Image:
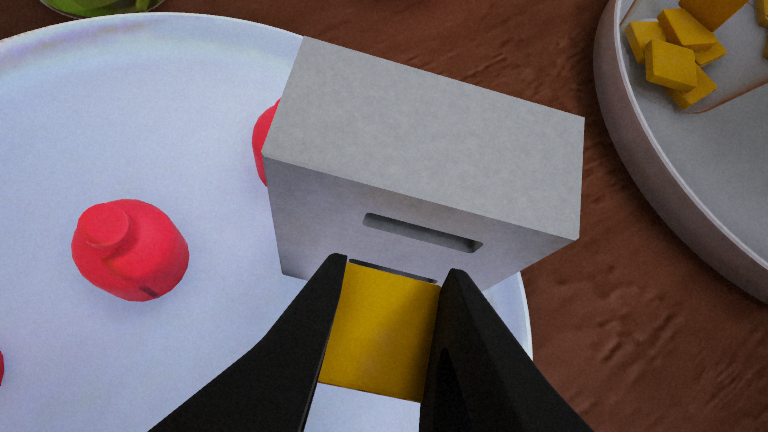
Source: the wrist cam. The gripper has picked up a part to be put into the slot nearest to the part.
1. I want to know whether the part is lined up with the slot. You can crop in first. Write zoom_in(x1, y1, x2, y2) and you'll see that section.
zoom_in(280, 102, 610, 432)
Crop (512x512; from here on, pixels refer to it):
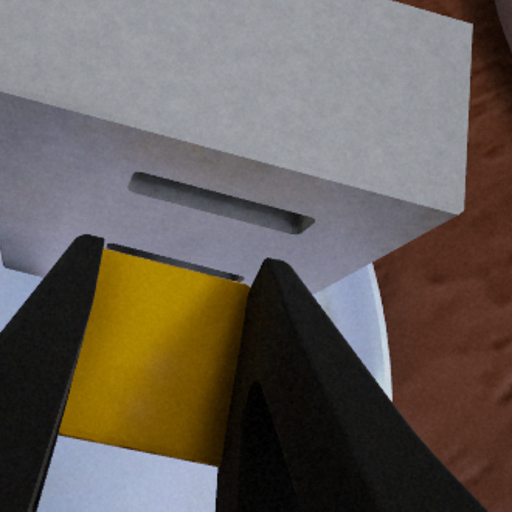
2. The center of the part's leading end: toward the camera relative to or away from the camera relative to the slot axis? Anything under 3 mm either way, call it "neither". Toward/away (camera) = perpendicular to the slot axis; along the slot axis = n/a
neither
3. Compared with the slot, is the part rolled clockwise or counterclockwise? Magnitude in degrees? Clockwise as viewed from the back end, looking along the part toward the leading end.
clockwise, 6°
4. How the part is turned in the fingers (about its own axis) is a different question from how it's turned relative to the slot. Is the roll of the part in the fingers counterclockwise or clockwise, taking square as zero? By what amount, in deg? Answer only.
clockwise, 6°
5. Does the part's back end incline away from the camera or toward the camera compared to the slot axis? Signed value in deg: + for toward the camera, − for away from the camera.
-4
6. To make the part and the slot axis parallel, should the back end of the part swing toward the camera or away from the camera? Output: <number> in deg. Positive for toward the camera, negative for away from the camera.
4
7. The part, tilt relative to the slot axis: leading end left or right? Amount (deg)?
left, 1°
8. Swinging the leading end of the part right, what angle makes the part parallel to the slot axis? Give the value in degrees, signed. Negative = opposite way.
1
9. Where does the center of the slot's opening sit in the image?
(219, 204)
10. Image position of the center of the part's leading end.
(172, 268)
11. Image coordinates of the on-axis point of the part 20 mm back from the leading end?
(141, 426)
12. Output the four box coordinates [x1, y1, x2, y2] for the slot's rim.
[126, 169, 319, 236]
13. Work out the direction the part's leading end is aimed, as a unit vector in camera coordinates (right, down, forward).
[0.19, -0.93, 0.32]
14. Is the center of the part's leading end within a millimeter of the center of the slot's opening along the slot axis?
no
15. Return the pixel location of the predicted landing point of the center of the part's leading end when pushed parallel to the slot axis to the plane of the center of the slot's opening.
(187, 197)
